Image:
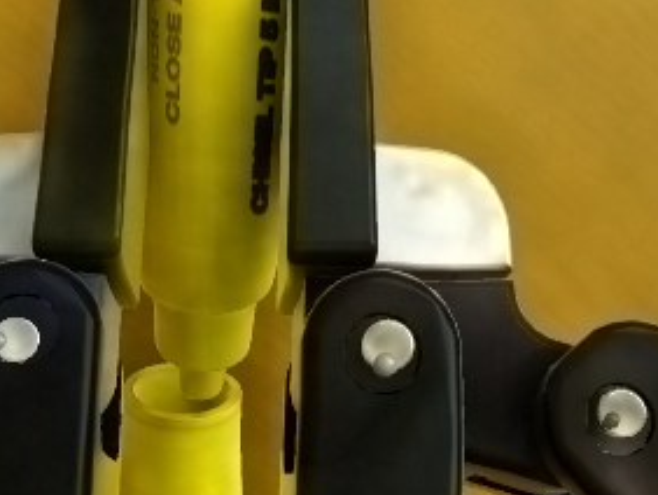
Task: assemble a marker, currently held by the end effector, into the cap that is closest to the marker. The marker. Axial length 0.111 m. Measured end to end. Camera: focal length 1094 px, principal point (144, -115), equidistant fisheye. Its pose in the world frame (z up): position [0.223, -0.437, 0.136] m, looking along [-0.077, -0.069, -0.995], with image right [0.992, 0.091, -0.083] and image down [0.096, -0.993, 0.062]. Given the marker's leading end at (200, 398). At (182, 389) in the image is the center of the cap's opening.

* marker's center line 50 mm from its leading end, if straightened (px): (216, 6)
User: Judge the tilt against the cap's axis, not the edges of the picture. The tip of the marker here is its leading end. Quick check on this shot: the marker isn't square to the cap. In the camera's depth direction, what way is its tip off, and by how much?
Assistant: Away from the camera, 11°
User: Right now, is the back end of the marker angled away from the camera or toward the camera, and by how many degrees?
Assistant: Toward the camera, 11 degrees
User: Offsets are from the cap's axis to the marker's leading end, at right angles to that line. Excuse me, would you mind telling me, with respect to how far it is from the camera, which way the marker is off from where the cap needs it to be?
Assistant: Too near the camera
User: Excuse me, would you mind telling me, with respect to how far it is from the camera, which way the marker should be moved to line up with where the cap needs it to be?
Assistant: Farther from the camera
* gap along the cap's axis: 1.7 mm
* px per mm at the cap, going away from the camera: 3.8
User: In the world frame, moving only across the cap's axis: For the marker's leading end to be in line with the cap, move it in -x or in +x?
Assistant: -x
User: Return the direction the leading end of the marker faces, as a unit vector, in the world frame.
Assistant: [0.06, -0.98, -0.19]
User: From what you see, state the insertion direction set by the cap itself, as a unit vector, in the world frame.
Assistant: [0.07, -1.00, 0.00]
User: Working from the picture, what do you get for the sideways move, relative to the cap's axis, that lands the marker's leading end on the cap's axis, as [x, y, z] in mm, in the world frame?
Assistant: [-2.4, -0.2, -5.2]
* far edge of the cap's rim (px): (183, 366)
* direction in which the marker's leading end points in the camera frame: [-0.01, 0.97, 0.25]
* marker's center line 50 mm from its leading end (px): (215, 29)
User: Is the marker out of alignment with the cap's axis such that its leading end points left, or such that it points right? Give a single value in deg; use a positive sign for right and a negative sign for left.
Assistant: 0
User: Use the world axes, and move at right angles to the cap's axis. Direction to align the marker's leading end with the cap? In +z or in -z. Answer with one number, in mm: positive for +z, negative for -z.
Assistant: -5.2
